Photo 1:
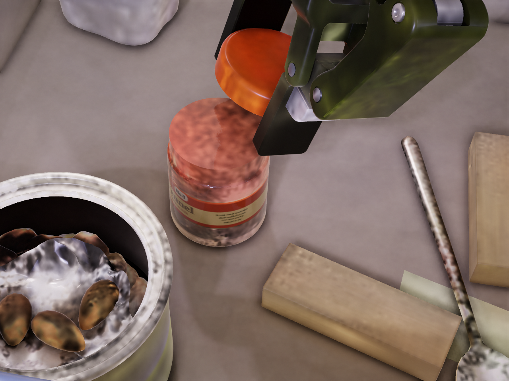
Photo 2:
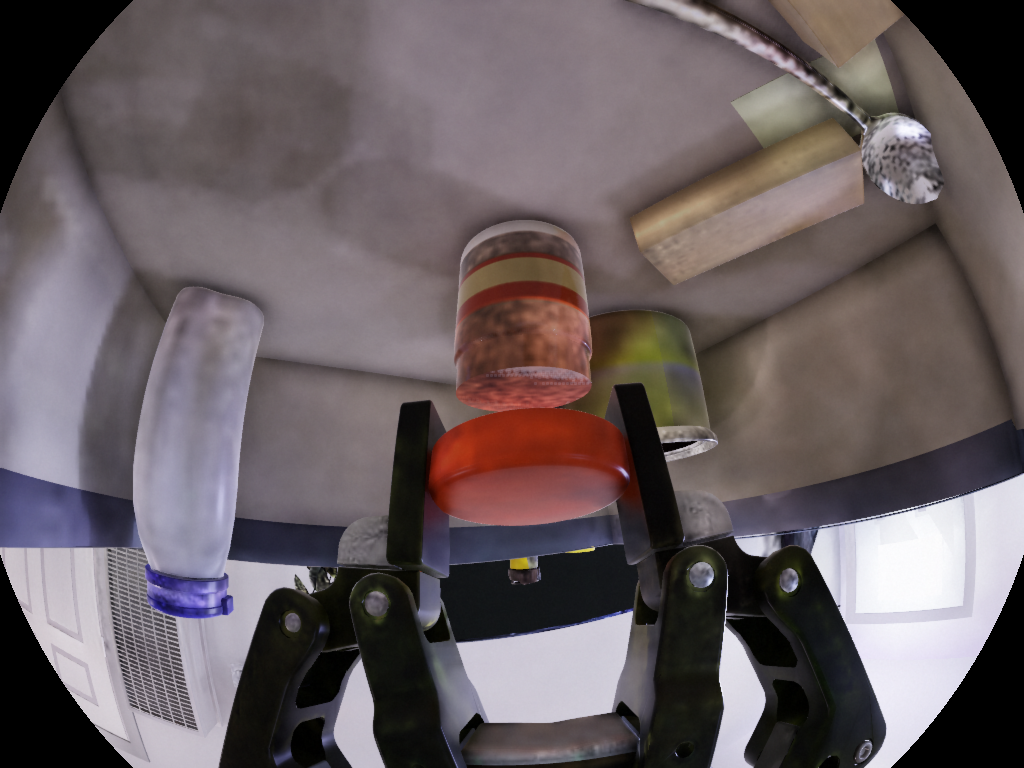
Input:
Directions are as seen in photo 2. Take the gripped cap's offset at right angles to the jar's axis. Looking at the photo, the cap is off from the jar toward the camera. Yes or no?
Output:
Yes

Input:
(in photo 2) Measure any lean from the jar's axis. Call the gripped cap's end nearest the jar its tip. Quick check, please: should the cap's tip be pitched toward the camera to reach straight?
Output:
Yes

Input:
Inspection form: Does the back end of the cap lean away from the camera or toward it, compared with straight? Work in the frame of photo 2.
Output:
The back end leans 16.0° toward the camera.
